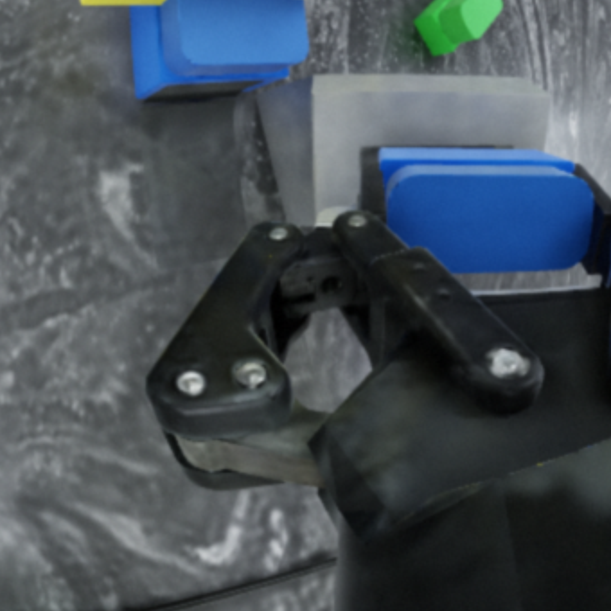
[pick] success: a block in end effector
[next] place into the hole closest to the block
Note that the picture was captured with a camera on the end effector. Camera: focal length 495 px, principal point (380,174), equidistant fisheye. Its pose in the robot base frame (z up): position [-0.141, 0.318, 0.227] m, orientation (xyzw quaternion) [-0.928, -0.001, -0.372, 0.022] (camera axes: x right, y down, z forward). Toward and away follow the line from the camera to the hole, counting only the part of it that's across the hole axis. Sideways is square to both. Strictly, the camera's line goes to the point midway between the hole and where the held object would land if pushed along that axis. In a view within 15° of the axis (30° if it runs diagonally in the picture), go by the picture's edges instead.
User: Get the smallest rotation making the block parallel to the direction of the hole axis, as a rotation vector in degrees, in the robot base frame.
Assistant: [10, 5, 10]

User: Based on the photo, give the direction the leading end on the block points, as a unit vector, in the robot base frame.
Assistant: [0.67, 0.19, -0.72]

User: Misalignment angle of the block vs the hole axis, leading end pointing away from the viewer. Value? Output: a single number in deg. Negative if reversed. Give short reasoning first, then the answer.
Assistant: If it were straight, the block would be seen about 29° from end-on
It's seen about 14° from end-on
Its back end leans 29 - 14 = 15° toward the viewer, so its leading end points away from the viewer
Final answer: 15

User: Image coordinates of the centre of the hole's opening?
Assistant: (436,182)

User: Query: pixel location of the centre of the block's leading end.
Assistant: (459,188)

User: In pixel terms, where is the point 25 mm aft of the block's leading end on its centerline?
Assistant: (472,201)

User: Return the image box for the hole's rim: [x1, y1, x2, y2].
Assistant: [359, 145, 514, 219]

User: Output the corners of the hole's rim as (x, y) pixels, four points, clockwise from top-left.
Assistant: (359,146), (514,145), (504,214), (359,219)

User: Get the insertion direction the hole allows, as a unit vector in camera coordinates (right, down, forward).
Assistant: [-0.11, -0.38, 0.92]

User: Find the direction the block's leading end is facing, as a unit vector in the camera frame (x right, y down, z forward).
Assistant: [-0.02, -0.15, 0.99]

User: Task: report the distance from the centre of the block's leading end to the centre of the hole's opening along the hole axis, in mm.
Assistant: 13.0 mm

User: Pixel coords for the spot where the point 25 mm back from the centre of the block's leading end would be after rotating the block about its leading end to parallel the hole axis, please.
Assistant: (477,218)

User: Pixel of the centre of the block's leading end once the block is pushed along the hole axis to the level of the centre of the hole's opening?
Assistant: (451,175)
